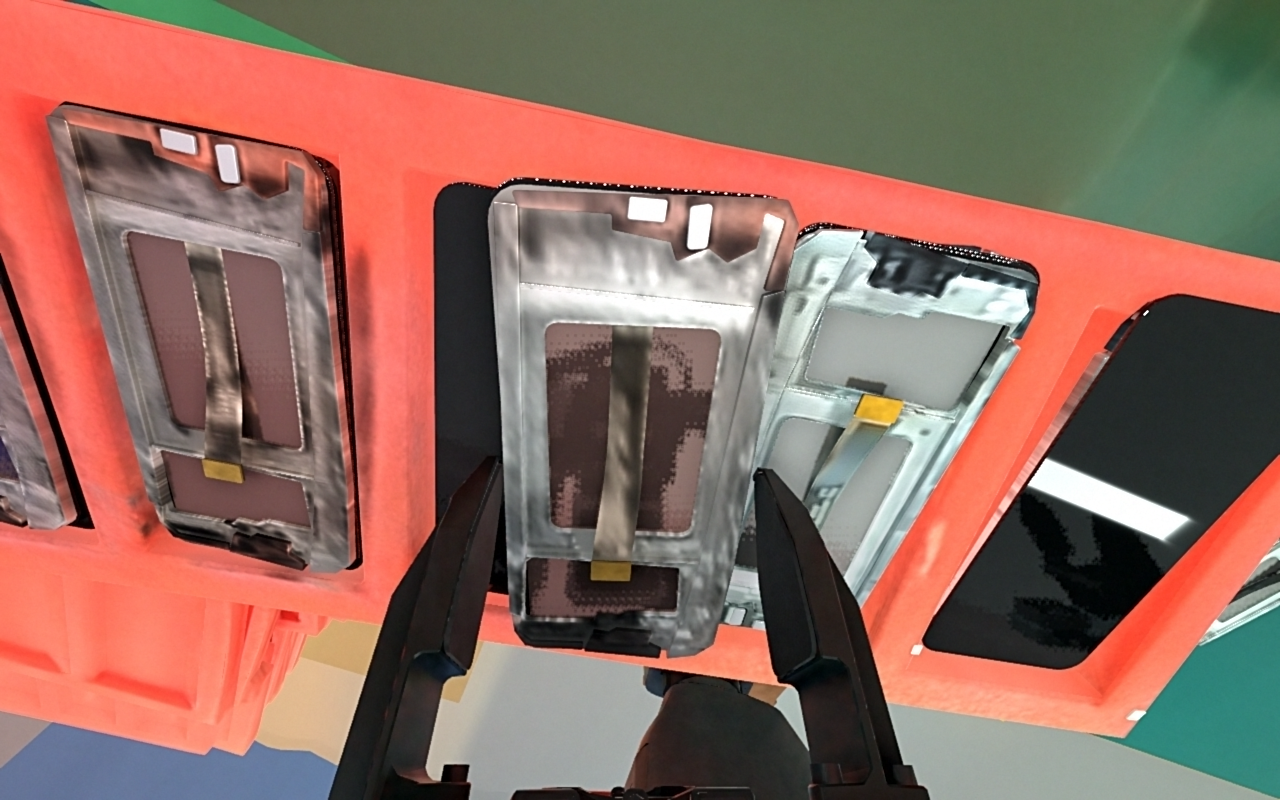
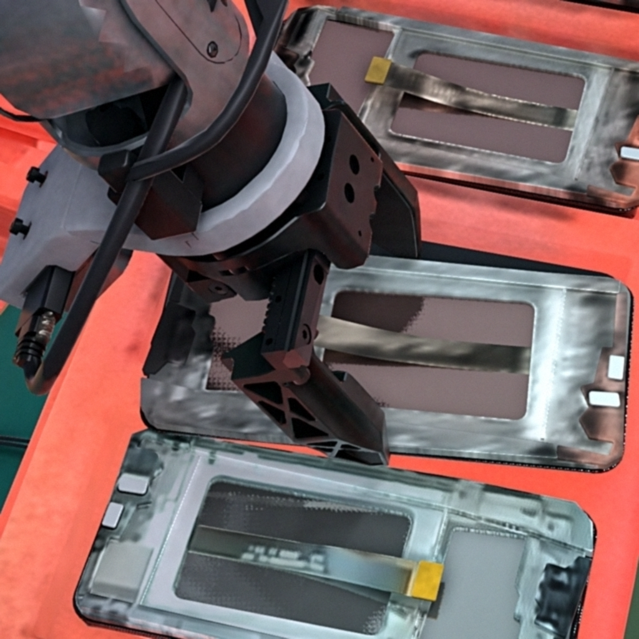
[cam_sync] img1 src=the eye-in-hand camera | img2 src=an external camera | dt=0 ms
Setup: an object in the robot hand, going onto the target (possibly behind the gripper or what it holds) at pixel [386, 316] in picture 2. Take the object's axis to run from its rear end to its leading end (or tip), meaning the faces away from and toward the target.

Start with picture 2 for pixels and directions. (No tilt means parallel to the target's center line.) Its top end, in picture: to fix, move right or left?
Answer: right
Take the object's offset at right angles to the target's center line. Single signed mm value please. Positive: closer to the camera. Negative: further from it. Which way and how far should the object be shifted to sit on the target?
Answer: -33.8
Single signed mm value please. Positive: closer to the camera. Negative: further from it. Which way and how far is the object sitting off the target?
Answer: 33.8
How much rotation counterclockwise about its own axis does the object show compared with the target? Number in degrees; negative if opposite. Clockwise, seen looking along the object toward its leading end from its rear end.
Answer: 6
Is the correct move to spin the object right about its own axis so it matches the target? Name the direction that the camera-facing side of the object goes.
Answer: No
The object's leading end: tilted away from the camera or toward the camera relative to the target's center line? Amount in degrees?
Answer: Away, 4°
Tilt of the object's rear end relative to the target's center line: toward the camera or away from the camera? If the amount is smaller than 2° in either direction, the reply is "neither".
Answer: Toward
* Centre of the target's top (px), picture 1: [537, 439]
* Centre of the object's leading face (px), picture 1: [627, 471]
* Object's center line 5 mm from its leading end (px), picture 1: [627, 481]
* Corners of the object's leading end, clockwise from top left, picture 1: [484, 172], [807, 198], [710, 645], [515, 641]
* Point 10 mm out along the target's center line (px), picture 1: [530, 454]
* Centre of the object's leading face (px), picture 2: [388, 356]
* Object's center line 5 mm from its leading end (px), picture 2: [387, 348]
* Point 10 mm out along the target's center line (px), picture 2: [386, 299]
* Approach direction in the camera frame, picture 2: [0.06, 0.59, 0.80]
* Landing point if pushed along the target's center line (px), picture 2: [390, 395]
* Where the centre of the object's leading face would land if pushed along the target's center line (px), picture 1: [632, 433]
